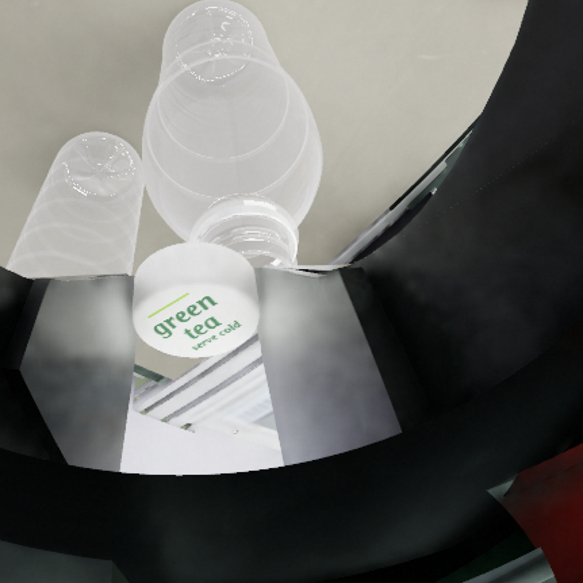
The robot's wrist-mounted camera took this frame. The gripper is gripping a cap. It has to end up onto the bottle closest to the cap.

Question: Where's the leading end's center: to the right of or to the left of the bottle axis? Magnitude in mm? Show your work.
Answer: Leading end at (194, 286), bottle at (249, 284)
Gap along the axis ≈ 5.1 mm
Pushed straight on, it lands at (194, 272)
Its miss has a component of 53.7 px to the left
Scale that way ≈ 3.85 px/mm
Offset = 53.7 / 3.85 = 13.9 mm
Answer: 13.9 mm left

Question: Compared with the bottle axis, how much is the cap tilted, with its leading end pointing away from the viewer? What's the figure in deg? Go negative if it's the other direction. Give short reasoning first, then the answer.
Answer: If it were straight, the cap would be seen about 46° from end-on
It's seen about 47° from end-on
Its rear end leans 47 - 46 = 1° away from the viewer, so its leading end points toward the viewer
Answer: -1

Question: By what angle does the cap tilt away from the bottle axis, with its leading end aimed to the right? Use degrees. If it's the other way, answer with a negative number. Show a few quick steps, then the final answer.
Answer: Leading end at (194, 286)
10 mm back along its center line: (196, 316)
If it were straight, that would be at (195, 315)
The difference has a component of 0.9 px to the right
At about 4.28 px/mm, that's 0.9 / 4.28 = 0.2 mm
Its rear end leans asin(0.2 / 10) = 1° that way, so its leading end points to the left
Answer: -1

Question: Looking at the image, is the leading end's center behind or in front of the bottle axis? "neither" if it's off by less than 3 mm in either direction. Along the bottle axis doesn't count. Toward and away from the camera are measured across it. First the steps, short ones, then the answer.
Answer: Leading end at (194, 286), bottle at (249, 284)
Gap along the axis ≈ 5.1 mm
Pushed straight on, it lands at (194, 272)
Its miss has a component of 16.4 px toward the viewer
Scale that way ≈ 2.66 px/mm
Offset = 16.4 / 2.66 = 6.2 mm
Answer: In front
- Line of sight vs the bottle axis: 46 degrees
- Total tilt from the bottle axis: 2 degrees
